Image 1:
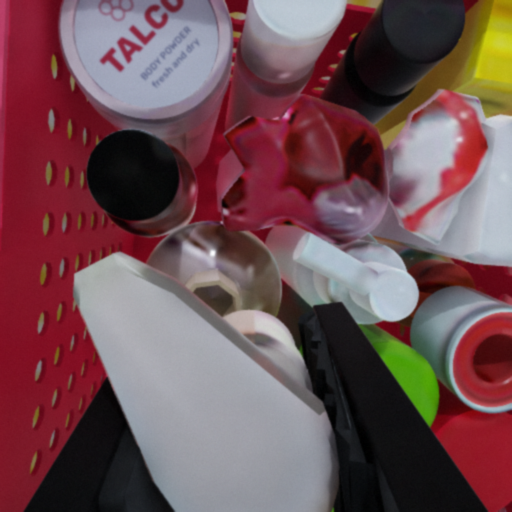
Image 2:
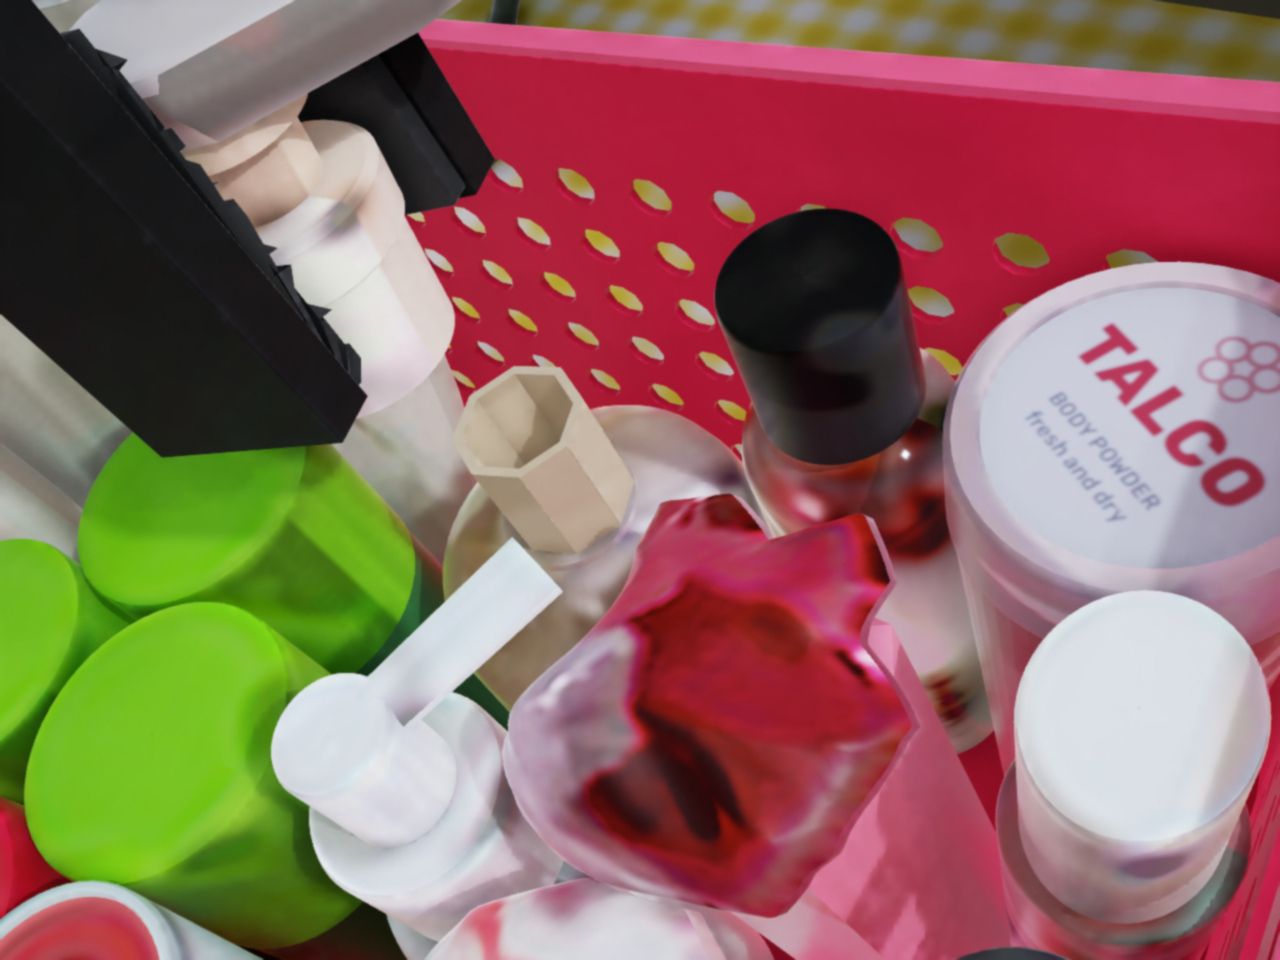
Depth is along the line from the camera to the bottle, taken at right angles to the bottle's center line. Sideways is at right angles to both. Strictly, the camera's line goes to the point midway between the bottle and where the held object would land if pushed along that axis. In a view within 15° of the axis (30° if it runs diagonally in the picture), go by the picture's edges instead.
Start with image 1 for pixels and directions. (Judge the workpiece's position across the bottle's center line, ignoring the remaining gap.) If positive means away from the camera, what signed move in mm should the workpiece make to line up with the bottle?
-6.3 mm

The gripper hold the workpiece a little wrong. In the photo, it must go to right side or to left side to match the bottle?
Left side

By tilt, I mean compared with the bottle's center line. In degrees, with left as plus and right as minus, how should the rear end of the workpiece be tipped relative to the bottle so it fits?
-5°

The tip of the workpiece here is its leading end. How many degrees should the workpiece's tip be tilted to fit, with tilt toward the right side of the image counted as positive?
-5°

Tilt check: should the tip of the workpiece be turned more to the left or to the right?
left
